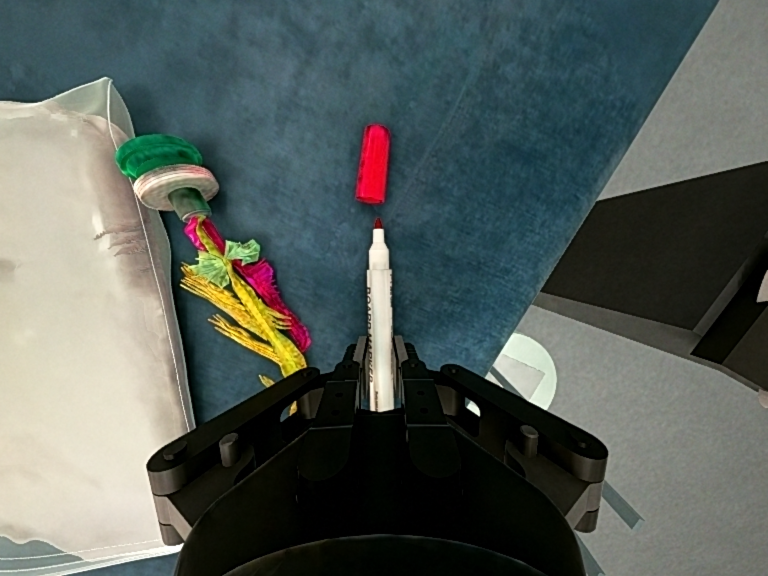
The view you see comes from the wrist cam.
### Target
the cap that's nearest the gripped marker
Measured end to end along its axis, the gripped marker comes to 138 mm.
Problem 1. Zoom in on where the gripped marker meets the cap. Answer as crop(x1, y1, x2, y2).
crop(330, 170, 430, 270)
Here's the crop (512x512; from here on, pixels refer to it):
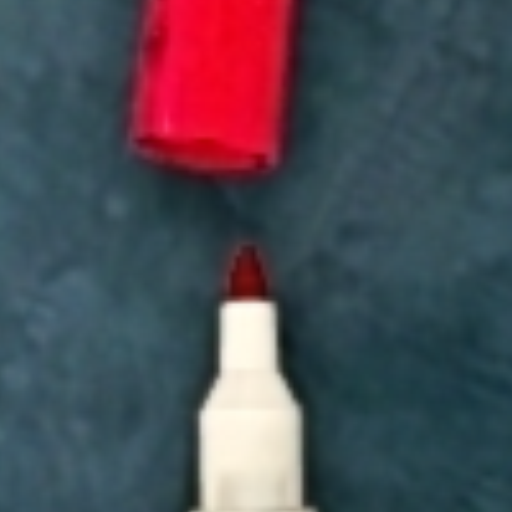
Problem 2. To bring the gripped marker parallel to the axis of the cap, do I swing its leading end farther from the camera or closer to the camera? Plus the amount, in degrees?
Closer, 4.1°
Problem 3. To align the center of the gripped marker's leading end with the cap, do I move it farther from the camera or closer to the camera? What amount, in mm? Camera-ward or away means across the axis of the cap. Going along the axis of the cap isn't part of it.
Hard to tell from this view: somewhere between 6.0 mm closer and 6.0 mm farther. I'd look again from closer, or from another side.
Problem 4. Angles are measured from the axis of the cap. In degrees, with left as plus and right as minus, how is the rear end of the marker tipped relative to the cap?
-7.9°
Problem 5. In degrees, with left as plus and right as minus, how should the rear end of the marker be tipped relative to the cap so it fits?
+7.9°
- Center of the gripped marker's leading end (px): (246, 246)
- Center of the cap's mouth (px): (204, 155)
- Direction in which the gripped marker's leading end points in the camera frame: [-0.02, -1.00, -0.09]
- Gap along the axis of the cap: 9.3 mm
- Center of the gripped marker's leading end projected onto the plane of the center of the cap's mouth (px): (256, 166)
